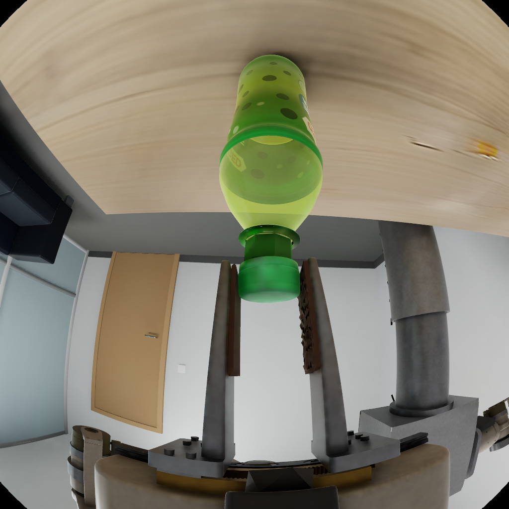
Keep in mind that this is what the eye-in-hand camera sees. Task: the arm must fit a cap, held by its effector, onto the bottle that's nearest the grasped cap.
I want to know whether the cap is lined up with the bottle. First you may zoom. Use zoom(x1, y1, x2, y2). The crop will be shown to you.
zoom(220, 220, 320, 320)
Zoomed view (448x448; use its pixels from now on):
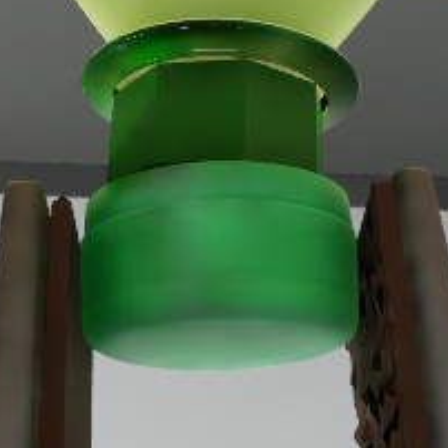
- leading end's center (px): (217, 211)
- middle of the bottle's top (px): (217, 200)
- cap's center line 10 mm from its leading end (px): (219, 299)
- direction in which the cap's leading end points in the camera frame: [-0.01, -0.92, 0.39]
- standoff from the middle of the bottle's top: 1.4 mm
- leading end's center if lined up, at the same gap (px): (217, 212)
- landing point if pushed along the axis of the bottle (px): (217, 199)
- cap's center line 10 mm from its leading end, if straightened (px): (214, 298)

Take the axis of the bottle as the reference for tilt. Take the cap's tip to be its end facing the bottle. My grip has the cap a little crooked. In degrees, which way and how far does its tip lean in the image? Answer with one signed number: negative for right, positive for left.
4°

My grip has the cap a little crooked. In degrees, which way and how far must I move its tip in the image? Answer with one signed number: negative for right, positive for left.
-4°
